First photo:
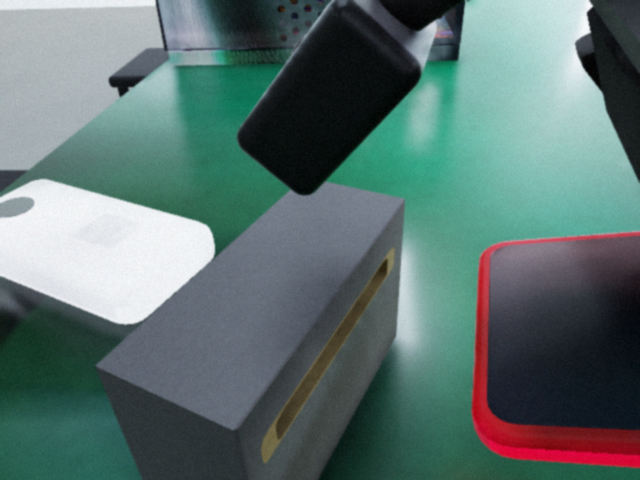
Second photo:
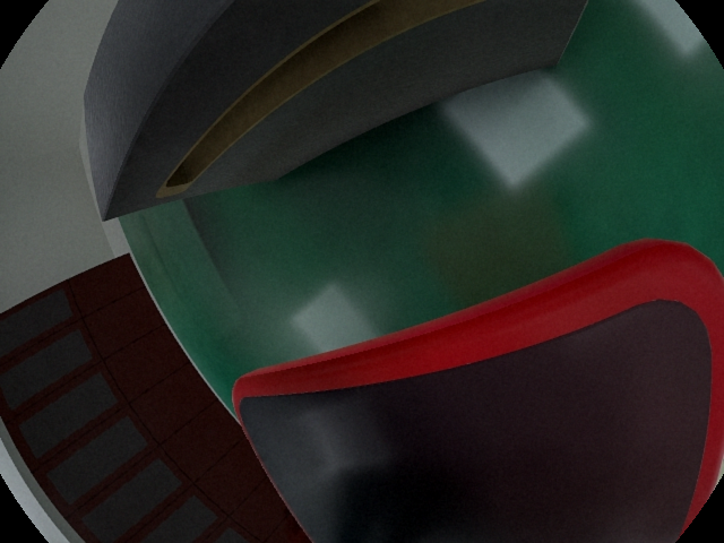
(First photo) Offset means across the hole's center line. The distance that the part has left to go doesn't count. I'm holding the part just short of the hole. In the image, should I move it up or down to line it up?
down
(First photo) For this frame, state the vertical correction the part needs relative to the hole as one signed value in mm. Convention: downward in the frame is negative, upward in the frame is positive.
-15 mm
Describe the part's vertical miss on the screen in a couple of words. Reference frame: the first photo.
Too far up
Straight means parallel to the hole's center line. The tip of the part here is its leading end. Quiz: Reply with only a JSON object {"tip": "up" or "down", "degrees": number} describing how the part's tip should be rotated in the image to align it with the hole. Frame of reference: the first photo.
{"tip": "up", "degrees": 18}
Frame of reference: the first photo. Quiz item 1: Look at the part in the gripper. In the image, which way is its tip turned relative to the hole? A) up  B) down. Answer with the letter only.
B
